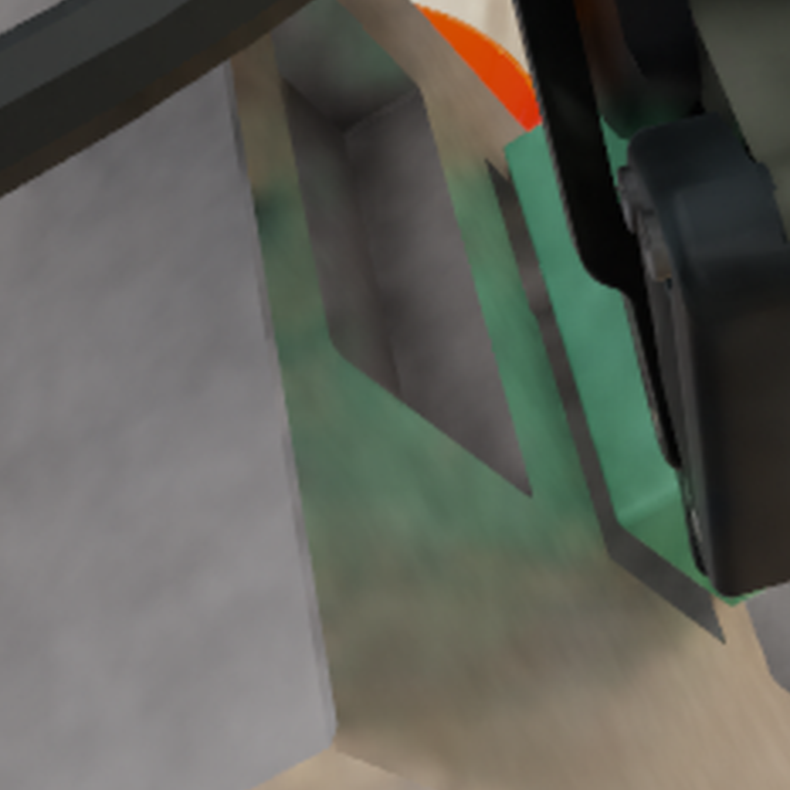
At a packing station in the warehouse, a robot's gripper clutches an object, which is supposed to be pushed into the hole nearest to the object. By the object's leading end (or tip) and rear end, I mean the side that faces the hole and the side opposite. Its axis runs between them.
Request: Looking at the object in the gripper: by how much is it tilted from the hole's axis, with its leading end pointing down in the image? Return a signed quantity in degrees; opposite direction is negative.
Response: 1

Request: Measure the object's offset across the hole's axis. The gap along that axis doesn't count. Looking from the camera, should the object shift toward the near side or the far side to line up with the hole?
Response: Near side

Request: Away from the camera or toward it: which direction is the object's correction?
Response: Toward the camera.
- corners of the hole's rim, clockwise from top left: (483, 155), (600, 279), (727, 647), (604, 554)
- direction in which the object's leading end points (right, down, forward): [-0.86, 0.48, 0.18]
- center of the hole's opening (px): (601, 393)
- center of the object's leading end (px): (611, 372)
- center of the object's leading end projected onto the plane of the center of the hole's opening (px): (601, 377)

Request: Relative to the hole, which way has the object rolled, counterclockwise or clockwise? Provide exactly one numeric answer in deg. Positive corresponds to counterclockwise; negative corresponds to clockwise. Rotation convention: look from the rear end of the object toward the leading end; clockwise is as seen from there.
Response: 1

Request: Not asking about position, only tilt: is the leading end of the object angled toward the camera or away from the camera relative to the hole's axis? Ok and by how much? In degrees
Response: away, 1°
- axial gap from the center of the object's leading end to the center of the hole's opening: 1.8 mm

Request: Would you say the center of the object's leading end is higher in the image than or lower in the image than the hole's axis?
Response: higher

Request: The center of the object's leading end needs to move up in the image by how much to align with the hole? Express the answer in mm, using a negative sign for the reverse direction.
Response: -2.2
